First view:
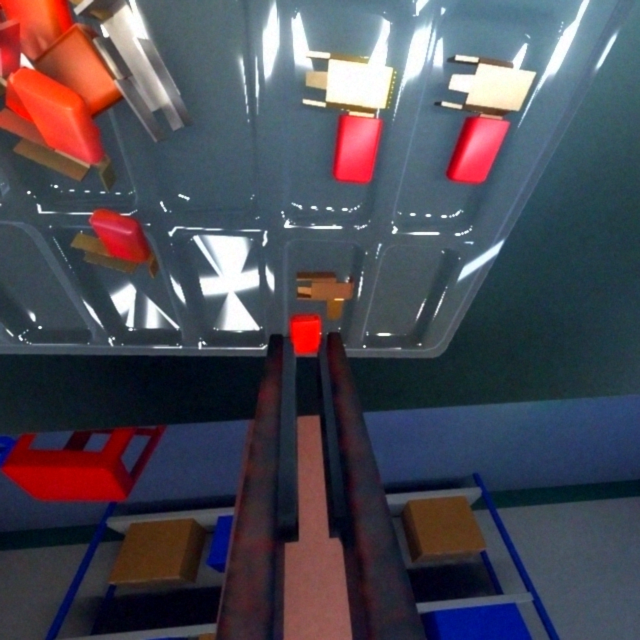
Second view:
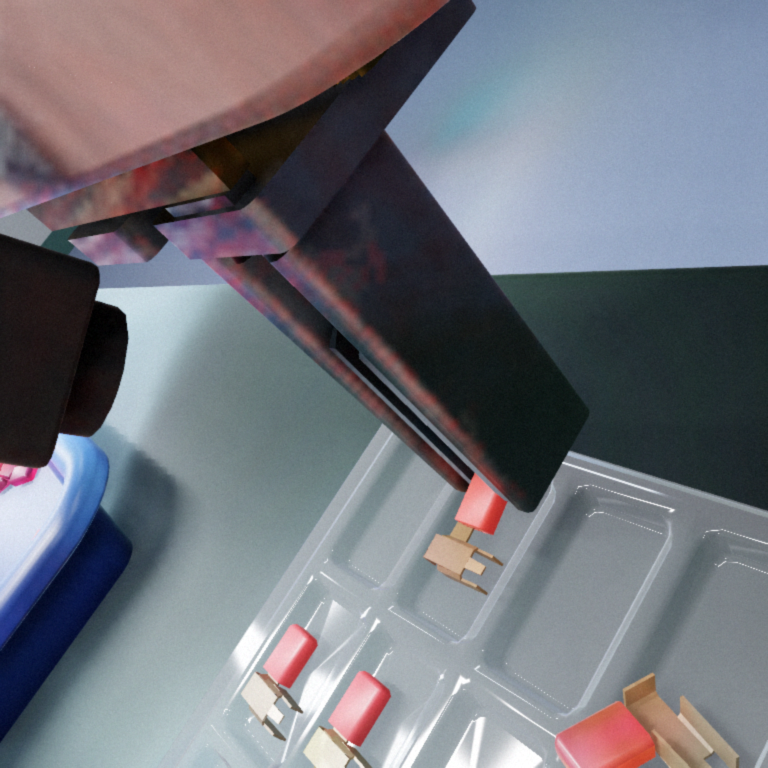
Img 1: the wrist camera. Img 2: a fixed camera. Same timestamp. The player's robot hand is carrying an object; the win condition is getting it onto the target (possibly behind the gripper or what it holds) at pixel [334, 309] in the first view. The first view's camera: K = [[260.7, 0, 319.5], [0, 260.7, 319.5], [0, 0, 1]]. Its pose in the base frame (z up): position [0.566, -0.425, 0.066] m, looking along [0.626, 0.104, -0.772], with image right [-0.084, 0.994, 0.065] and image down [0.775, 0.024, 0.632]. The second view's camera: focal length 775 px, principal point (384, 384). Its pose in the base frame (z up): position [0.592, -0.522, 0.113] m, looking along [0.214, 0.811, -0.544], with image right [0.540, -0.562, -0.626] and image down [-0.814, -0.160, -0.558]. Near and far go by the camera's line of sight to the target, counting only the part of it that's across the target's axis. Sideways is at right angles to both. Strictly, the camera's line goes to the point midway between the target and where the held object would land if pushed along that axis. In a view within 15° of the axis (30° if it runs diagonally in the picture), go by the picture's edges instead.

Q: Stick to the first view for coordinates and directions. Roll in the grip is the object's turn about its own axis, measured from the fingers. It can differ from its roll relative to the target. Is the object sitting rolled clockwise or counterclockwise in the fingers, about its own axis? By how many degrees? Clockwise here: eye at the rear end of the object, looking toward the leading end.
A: 0°
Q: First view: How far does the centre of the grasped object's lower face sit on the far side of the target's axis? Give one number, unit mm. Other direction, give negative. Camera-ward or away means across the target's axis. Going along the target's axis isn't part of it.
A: 2.6
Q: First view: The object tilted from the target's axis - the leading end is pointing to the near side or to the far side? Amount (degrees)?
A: 7° to the far side
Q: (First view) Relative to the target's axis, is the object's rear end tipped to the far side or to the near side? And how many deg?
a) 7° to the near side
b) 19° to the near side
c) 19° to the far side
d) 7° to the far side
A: a
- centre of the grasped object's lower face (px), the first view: (305, 330)
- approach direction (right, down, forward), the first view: [-0.07, -0.63, 0.77]
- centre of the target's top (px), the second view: (467, 521)
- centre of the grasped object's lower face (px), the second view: (492, 504)
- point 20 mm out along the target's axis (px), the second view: (404, 470)
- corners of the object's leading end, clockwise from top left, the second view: (489, 472), (520, 481), (496, 537), (466, 526)
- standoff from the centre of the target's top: 5.1 mm
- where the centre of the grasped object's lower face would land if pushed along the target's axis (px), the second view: (507, 517)
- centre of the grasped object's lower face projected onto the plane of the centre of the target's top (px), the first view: (305, 319)
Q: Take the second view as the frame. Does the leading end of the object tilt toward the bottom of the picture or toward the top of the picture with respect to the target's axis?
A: up
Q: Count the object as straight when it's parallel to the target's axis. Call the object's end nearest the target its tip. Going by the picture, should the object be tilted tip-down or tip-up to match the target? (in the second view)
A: tip-down
